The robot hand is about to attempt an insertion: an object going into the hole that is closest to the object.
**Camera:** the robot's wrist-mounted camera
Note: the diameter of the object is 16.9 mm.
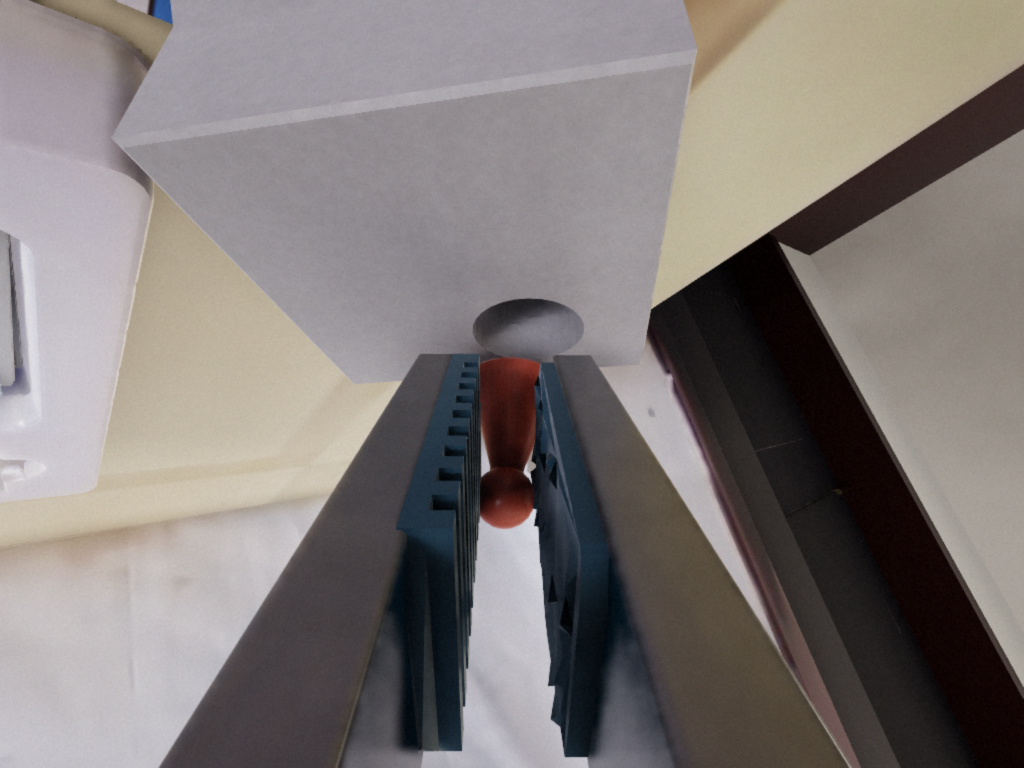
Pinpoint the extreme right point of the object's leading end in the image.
(561, 383)

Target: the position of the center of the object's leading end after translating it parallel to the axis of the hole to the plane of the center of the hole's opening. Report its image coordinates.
(514, 359)

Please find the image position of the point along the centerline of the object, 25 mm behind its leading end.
(502, 519)

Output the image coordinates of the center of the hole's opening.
(528, 332)

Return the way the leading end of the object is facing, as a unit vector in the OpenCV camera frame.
[0.07, -0.87, 0.49]

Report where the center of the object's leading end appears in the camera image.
(514, 380)

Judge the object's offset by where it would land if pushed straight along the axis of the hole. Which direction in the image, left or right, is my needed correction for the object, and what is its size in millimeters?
Right, 2.5 mm

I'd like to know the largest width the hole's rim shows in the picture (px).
112 px

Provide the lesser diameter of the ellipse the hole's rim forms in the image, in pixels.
61 px

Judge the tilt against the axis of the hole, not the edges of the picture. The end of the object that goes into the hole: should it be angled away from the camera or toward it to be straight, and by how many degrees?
Toward the camera, 3.2°

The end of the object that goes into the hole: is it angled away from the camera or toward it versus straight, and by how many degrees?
Away from the camera, 3.2°

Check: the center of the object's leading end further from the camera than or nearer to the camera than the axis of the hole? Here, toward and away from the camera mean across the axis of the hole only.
Further

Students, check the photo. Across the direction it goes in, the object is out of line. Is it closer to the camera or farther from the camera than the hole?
Farther

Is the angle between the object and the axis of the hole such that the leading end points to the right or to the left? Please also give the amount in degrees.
Right, 3.9 degrees

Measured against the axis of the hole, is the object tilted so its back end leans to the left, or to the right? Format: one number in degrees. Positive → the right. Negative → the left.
-3.9

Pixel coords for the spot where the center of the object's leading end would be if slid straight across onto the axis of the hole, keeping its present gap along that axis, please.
(528, 355)

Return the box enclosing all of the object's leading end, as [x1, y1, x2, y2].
[467, 355, 560, 402]
